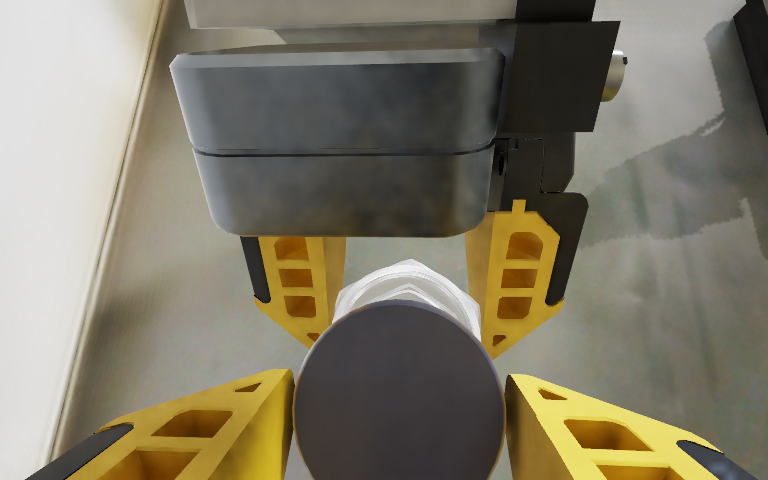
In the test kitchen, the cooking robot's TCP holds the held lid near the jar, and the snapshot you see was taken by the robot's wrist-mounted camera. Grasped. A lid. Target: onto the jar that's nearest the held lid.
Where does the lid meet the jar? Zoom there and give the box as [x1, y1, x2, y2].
[230, 110, 600, 480]
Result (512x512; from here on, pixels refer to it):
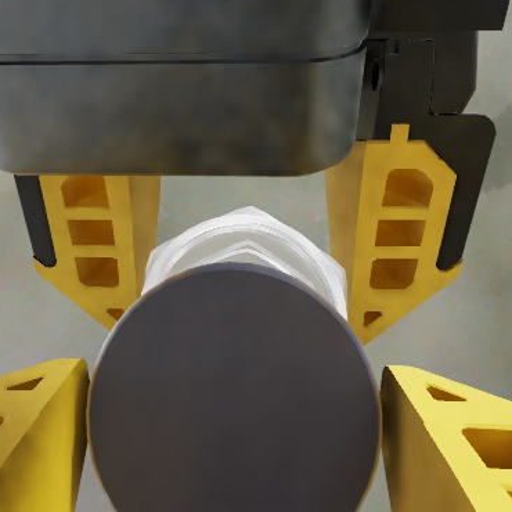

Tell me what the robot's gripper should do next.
Swing the lid's top 4° toward the top of the picture, pivoting on its leading end. Shift the lid 1.8 mm to the right and 15.1 mm toward the top of the picture. Then push it straight on.

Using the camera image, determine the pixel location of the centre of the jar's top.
(241, 316)

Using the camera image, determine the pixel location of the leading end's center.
(232, 401)

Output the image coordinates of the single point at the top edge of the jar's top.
(239, 213)

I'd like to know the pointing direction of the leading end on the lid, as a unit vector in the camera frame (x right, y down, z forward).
[0.07, 0.20, 0.98]

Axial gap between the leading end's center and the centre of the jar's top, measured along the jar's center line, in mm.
Can't tell exactly when looking along the axis: roughly 0 to 11 mm. A side view would help.

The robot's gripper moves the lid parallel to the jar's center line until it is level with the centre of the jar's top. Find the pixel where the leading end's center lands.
(233, 395)

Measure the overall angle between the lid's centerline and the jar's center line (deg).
4°
